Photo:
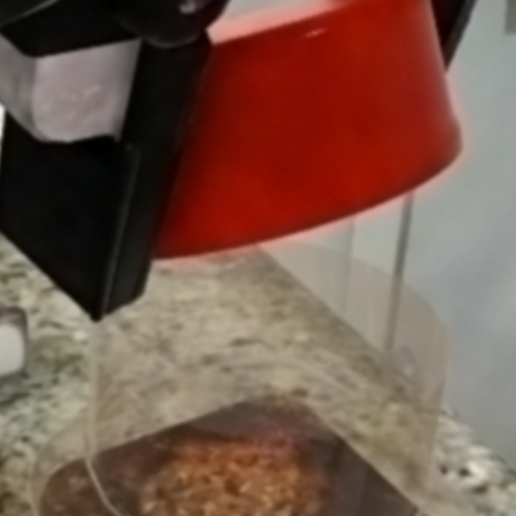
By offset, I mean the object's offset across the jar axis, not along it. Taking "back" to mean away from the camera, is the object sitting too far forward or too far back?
too far back
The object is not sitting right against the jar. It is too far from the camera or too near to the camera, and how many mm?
Too far from the camera, by 5.1 mm.
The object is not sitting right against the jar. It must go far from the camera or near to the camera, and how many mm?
Near to the camera, by 5.1 mm.
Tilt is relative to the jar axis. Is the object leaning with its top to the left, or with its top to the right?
Top to the left
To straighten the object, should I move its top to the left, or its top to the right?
Top to the right
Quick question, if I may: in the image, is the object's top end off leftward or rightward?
It is off 17° leftward.
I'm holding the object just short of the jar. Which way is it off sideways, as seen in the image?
Left.
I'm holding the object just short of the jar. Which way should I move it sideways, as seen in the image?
Right.
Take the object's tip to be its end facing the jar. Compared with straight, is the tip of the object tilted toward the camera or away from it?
The tip is tilted 11° toward the camera.
